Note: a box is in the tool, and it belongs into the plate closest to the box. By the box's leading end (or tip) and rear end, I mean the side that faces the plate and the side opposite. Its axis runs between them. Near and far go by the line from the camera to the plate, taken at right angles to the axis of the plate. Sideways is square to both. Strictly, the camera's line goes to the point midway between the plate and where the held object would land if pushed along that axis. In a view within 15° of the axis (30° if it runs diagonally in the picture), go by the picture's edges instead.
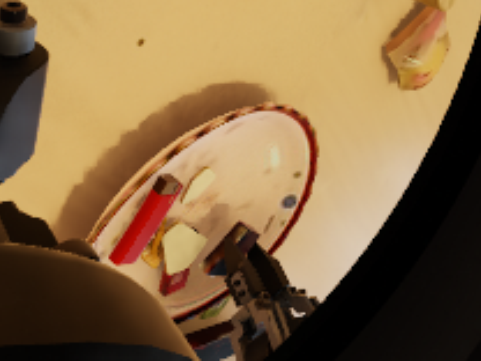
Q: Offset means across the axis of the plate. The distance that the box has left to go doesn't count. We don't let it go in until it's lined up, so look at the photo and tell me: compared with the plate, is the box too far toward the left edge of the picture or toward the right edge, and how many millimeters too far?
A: Toward the right edge, 6.4 mm
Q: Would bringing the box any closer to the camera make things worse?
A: No
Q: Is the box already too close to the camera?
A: No
